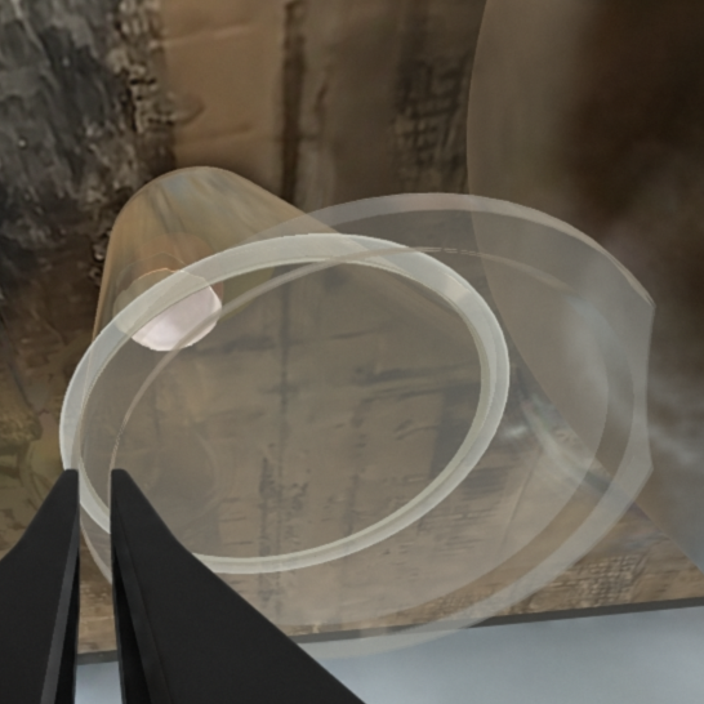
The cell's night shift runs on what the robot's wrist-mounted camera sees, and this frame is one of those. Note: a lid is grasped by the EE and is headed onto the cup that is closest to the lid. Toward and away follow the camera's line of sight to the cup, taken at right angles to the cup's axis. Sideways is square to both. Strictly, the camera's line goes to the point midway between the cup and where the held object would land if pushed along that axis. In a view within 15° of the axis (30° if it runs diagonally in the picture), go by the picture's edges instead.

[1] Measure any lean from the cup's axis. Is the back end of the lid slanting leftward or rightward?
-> It slants rightward.

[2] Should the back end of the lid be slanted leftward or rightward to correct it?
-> It should be slanted leftward.

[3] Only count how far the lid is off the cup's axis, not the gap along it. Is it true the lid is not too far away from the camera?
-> Yes

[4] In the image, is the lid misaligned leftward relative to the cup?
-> No

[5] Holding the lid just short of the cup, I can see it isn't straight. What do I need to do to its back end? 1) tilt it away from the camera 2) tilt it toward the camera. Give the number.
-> 1

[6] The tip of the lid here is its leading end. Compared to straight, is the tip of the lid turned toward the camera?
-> No

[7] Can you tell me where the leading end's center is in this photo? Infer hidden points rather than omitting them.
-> [345, 473]

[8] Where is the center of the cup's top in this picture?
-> [275, 445]

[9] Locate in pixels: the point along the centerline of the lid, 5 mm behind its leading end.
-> [355, 490]

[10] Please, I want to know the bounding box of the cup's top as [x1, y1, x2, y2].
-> [60, 239, 513, 576]

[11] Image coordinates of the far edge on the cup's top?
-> [334, 562]

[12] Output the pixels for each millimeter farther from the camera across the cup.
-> 2.9

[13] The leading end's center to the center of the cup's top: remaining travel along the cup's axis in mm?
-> 22 mm

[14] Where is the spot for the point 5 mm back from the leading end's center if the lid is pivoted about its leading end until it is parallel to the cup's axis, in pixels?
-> [355, 492]

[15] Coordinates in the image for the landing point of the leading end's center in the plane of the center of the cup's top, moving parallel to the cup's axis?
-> [308, 405]
